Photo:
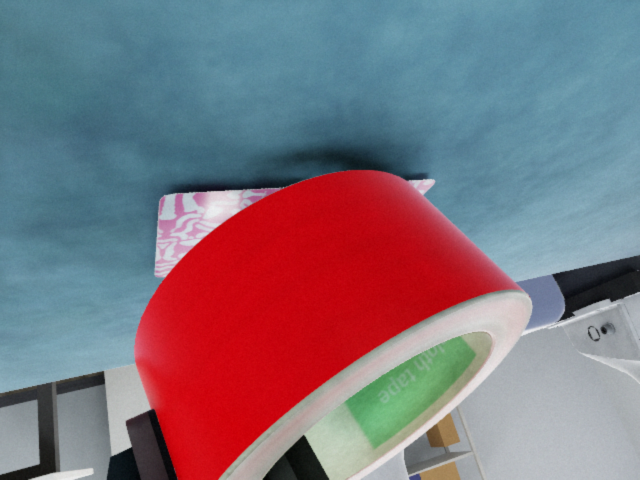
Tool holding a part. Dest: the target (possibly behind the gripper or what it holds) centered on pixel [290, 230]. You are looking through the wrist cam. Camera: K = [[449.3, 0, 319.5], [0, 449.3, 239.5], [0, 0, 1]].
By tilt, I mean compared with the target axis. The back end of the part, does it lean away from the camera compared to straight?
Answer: No

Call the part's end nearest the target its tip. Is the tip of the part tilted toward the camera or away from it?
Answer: away

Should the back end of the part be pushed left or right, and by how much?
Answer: Left, 16°

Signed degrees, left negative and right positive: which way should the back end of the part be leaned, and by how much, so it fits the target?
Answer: -16°

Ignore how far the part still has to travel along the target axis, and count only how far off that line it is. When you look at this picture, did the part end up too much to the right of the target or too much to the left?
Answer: left

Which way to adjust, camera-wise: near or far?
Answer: Far.
